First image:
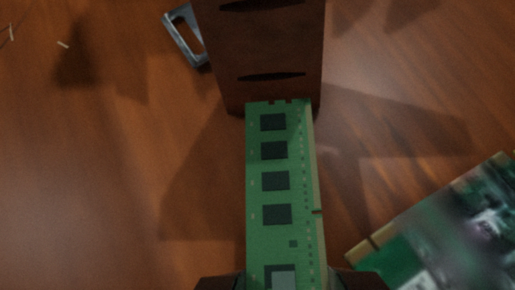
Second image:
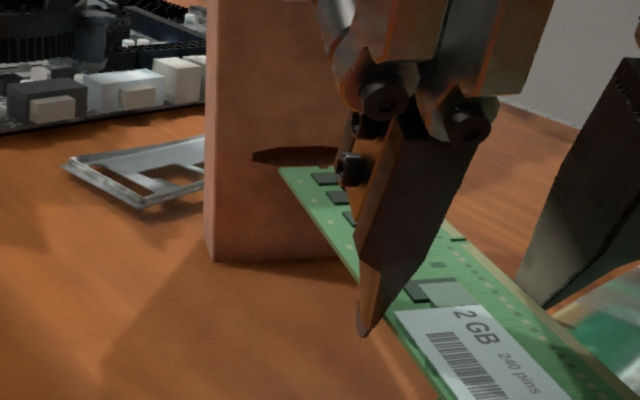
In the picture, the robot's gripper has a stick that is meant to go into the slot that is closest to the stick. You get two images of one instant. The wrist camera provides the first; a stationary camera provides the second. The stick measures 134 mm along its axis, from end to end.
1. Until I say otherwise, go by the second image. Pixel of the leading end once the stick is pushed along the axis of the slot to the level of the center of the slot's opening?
(318, 149)
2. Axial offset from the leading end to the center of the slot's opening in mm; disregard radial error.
15 mm
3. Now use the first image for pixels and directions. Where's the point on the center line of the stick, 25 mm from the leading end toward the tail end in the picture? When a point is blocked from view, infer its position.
(279, 148)
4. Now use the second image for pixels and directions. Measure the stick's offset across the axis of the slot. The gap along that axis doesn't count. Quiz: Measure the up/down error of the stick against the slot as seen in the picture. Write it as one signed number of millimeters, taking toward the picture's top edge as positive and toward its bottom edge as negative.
+2 mm
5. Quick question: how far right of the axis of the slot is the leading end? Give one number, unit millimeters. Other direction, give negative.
3
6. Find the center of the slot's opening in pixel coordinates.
(309, 156)
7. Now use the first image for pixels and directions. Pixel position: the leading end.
(277, 100)
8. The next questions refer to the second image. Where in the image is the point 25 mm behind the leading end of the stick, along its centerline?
(359, 198)
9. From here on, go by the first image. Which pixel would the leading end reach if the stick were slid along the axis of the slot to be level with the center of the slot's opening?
(276, 73)
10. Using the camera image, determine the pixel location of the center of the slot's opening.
(271, 76)
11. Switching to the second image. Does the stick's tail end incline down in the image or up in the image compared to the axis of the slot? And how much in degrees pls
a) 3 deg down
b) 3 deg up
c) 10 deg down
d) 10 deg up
b
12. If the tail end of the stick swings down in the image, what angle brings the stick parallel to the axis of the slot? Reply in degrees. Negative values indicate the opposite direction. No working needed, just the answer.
3
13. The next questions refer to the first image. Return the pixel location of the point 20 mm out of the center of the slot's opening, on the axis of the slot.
(272, 112)
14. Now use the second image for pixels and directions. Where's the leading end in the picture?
(332, 167)
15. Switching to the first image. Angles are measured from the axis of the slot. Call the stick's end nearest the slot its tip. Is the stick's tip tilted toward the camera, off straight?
No.
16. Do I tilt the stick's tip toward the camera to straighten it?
Yes.
